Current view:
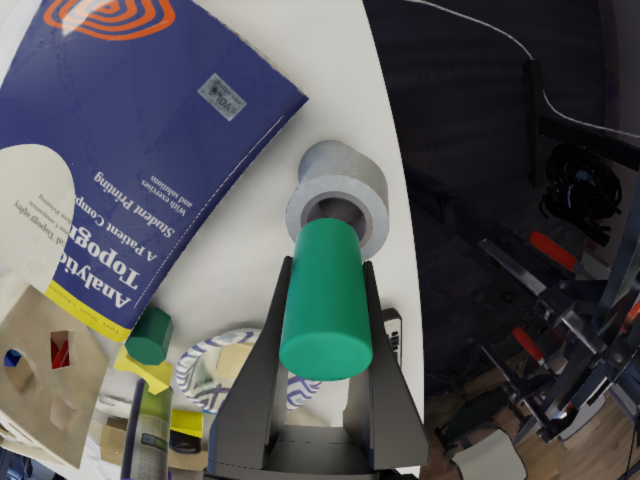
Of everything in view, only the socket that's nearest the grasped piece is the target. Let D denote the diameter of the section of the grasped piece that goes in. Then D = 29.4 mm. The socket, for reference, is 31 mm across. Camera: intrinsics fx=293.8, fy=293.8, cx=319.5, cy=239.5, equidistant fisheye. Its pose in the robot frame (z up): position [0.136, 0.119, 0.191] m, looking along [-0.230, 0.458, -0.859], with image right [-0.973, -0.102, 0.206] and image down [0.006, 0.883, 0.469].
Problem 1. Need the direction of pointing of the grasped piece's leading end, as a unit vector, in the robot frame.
[-0.21, -0.13, -0.97]
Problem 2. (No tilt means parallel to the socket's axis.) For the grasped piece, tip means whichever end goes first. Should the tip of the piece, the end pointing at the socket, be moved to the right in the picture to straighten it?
Yes
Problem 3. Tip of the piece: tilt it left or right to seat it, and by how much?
Right by 9°
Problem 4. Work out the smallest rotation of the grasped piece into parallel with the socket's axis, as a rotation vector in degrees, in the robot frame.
[0, 9, -1]
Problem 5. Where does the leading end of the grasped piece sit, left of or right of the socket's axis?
Left
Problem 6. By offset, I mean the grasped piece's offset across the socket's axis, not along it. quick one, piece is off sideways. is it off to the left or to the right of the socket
to the left
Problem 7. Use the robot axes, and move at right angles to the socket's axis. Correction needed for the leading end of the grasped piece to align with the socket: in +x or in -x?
-x
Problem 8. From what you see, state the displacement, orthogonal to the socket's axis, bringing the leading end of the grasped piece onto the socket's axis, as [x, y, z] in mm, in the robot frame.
[-1.5, 0.0, 0.6]
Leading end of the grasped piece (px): (327,244)
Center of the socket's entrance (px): (336,225)
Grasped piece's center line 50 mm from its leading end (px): (326,332)
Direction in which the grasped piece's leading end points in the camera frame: [0.02, -0.57, 0.82]
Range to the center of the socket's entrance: 15.0 cm
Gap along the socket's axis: 18.0 mm
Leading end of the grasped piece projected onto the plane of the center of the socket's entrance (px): (333,224)
